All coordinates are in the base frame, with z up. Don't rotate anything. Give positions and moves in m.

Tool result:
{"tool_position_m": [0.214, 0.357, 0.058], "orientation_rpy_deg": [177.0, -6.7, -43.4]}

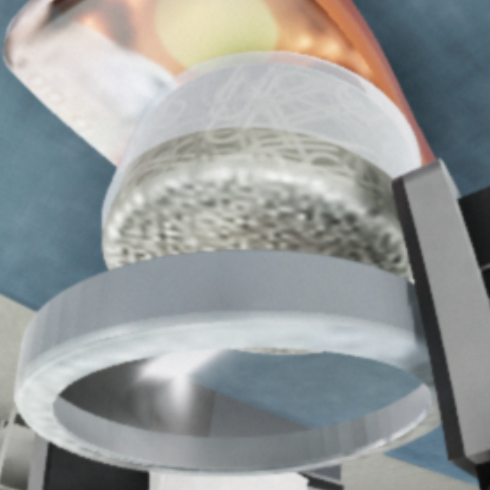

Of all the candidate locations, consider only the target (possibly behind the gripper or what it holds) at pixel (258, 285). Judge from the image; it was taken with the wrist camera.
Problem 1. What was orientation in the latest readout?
[177.0, -6.7, -43.4]
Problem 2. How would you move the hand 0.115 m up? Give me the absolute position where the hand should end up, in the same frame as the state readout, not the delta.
[0.214, 0.357, 0.173]
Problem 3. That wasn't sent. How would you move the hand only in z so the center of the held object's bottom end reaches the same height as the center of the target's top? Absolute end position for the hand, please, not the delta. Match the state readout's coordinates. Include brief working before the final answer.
Now at [0.214, 0.357, 0.058]
Move by [0.000, 0.000, -0.020]
x: 0.214 + 0.000 = 0.214
y: 0.357 + 0.000 = 0.357
z: 0.058 - 0.020 = 0.038
So: [0.214, 0.357, 0.038]
